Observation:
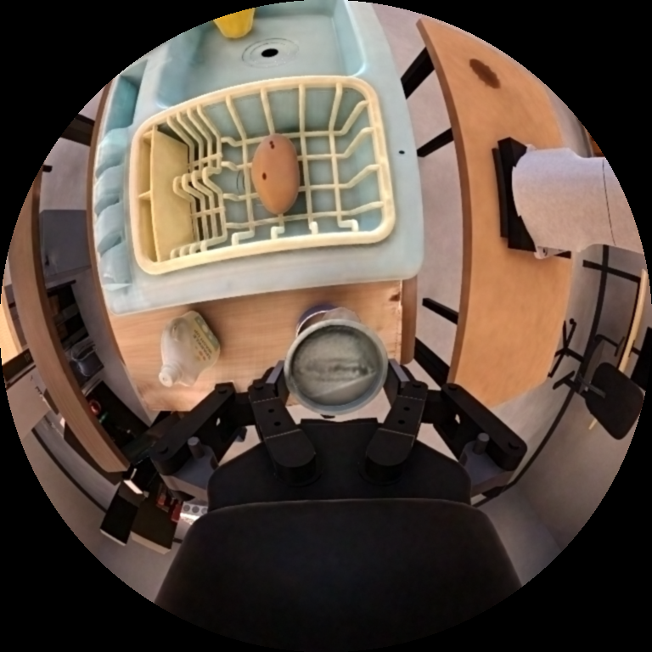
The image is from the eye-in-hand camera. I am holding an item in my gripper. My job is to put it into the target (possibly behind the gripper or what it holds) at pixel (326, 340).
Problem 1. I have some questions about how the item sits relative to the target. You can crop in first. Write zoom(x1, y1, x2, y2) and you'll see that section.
zoom(230, 260, 430, 460)
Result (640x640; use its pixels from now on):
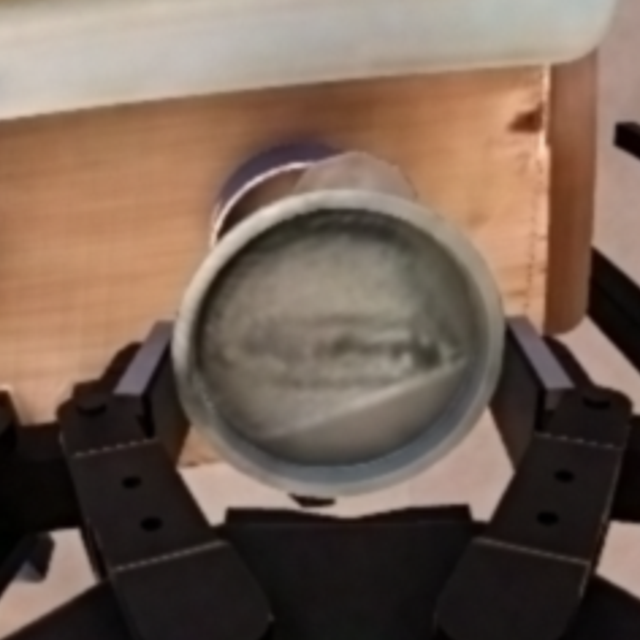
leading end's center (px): (338, 341)
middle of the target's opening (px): (309, 257)
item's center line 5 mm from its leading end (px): (341, 351)
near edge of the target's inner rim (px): (283, 169)
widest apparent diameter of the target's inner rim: 190 px
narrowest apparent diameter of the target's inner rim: 171 px
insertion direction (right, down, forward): [-0.11, -0.34, 0.93]
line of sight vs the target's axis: 25 degrees
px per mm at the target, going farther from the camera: 2.9
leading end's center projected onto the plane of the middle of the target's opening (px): (297, 207)
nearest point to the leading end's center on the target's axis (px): (353, 407)
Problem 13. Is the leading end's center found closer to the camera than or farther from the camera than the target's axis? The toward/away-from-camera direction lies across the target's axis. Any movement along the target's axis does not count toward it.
closer
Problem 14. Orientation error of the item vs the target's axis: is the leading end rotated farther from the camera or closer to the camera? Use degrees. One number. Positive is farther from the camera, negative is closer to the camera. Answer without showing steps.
8
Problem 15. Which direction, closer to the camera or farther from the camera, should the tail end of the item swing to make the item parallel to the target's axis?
farther
